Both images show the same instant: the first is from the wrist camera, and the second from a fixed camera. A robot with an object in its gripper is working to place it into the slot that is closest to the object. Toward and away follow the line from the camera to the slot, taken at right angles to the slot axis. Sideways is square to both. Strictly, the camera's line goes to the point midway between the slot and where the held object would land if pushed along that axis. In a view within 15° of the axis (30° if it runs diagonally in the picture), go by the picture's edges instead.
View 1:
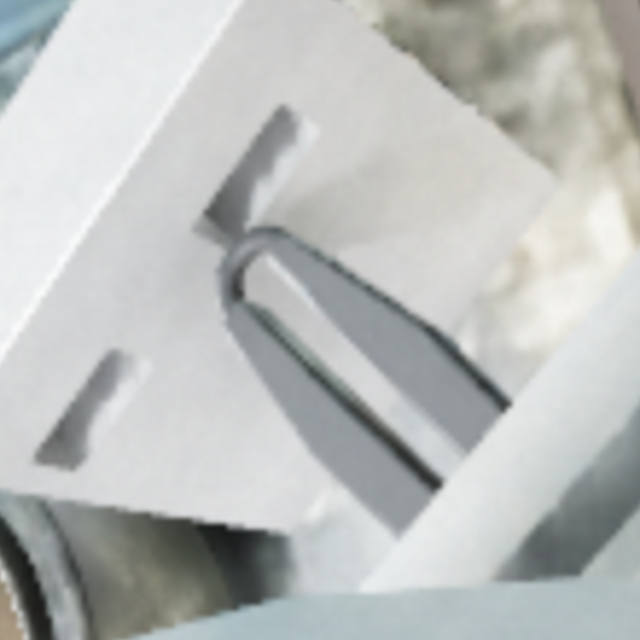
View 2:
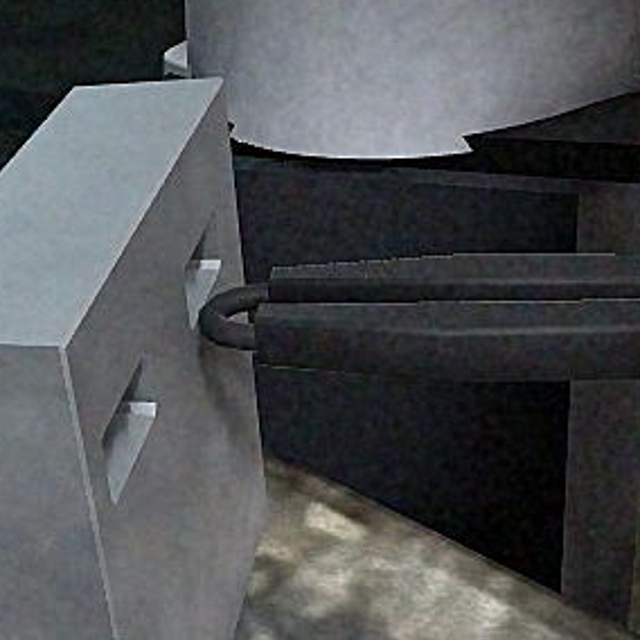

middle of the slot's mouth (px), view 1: x=256, y=180
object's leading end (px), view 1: x=230, y=247
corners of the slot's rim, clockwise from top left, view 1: x=279, y=101, x=322, y=129, x=234, y=253, x=188, y=232
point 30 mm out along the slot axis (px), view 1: x=393, y=303
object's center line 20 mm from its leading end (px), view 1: x=312, y=329
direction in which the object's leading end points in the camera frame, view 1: [-0.57, -0.61, 0.56]
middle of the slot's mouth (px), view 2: x=203, y=269
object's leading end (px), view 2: x=197, y=316
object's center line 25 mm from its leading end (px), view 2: x=376, y=315
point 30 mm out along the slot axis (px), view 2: x=411, y=269
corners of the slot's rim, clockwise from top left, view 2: x=214, y=208, x=221, y=266, x=191, y=334, x=183, y=271
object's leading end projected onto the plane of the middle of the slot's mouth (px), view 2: x=190, y=315
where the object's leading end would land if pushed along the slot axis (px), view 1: x=226, y=243
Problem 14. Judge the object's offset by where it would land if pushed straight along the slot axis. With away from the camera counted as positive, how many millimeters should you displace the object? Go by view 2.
7.4 mm
